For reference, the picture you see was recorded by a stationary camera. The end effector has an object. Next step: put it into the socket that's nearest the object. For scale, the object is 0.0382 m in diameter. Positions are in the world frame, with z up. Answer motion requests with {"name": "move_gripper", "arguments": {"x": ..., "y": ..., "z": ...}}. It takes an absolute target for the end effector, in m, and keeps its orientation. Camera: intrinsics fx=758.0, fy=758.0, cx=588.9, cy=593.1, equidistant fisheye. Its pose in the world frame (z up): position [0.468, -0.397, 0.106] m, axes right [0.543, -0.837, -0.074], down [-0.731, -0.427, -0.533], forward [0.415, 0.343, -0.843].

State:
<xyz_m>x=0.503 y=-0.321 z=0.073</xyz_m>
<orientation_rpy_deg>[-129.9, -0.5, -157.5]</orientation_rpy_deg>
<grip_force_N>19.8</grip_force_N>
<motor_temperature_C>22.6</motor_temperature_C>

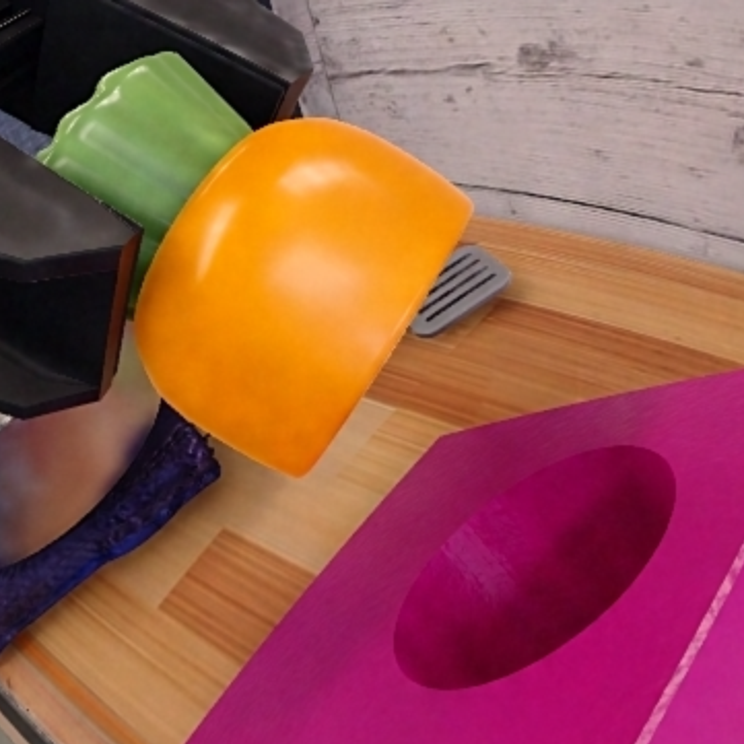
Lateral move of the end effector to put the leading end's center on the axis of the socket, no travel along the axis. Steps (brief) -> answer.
Now at x=0.503 y=-0.321 z=0.073
Move by x=-0.006 y=-0.006 z=0.004
x: 0.503 - 0.006 = 0.497
y: -0.321 - 0.006 = -0.327
z: 0.073 + 0.004 = 0.077
So: {"name": "move_gripper", "arguments": {"x": 0.497, "y": -0.327, "z": 0.077}}
